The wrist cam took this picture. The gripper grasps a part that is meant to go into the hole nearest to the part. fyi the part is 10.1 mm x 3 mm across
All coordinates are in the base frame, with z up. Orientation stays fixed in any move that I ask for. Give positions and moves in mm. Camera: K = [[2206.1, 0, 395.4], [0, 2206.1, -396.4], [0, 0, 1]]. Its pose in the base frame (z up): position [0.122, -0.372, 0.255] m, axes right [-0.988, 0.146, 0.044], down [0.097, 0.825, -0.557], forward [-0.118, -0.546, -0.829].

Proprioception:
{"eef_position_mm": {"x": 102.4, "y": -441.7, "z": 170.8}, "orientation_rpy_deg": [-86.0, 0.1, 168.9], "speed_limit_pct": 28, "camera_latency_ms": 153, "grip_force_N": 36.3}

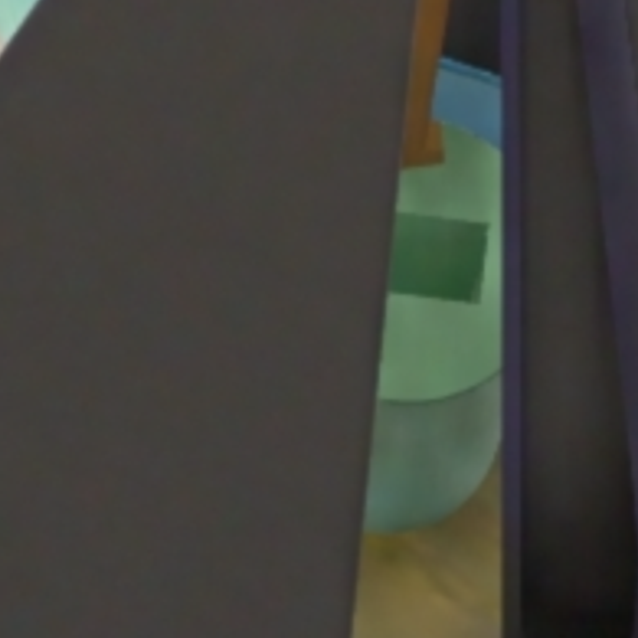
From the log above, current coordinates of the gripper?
{"x": 102.4, "y": -441.7, "z": 170.8}
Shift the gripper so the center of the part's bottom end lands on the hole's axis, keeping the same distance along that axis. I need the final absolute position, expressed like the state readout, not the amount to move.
{"x": 100.9, "y": -435.9, "z": 170.8}
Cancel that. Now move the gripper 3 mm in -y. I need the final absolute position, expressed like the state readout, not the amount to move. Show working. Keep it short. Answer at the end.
Now at {"x": 102.4, "y": -441.7, "z": 170.8}
Move by {"x": 0.0, "y": -3.0, "z": 0.0}
x: 102.4 + 0.0 = 102.4
y: -441.7 - 3.0 = -444.7
z: 170.8 + 0.0 = 170.8
Final answer: {"x": 102.4, "y": -444.7, "z": 170.8}
